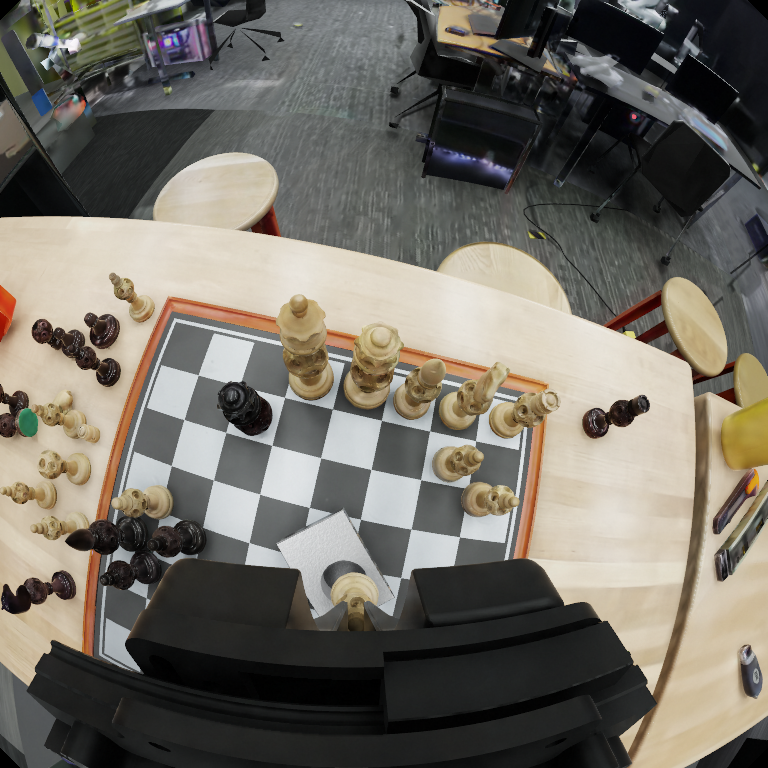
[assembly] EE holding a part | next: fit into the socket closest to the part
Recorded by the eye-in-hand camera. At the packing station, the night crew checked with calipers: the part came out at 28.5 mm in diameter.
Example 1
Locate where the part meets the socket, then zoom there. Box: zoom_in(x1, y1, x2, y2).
zoom_in(270, 530, 410, 670)
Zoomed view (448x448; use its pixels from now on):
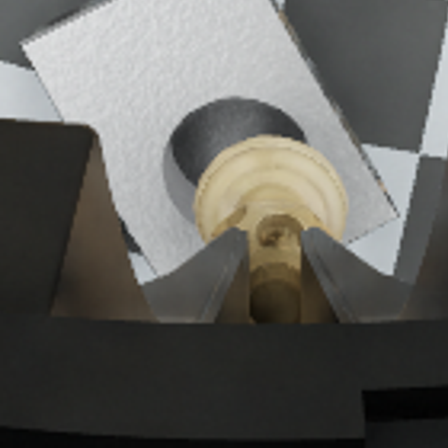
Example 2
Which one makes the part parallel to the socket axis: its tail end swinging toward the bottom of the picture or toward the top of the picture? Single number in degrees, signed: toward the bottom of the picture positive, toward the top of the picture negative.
4
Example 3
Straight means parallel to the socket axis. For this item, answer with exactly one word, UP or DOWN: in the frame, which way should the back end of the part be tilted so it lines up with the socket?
DOWN
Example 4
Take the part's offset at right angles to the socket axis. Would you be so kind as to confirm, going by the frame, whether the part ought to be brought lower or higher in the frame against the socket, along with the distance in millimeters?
Higher, 3.9 mm
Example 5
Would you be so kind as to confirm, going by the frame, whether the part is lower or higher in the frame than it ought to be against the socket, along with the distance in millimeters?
Lower, 3.9 mm
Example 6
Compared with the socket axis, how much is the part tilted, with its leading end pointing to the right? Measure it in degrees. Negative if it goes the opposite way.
1
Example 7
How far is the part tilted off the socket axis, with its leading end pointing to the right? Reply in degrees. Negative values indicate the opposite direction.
1
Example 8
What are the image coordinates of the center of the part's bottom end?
(270, 208)
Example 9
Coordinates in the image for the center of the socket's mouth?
(238, 170)
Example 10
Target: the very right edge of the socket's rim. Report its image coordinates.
(316, 170)
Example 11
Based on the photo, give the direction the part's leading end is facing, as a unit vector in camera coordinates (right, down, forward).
[-0.09, 0.36, 0.93]
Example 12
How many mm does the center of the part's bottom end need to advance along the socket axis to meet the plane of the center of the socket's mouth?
Can't tell exactly from nearly end-on: probably 0 to 21 mm. A side view would help.
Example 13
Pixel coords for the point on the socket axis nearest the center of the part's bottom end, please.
(238, 188)
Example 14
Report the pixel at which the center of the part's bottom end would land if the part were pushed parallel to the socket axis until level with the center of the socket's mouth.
(268, 188)
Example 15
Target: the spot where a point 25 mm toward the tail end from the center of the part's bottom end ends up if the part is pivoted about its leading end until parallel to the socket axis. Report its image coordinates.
(275, 247)
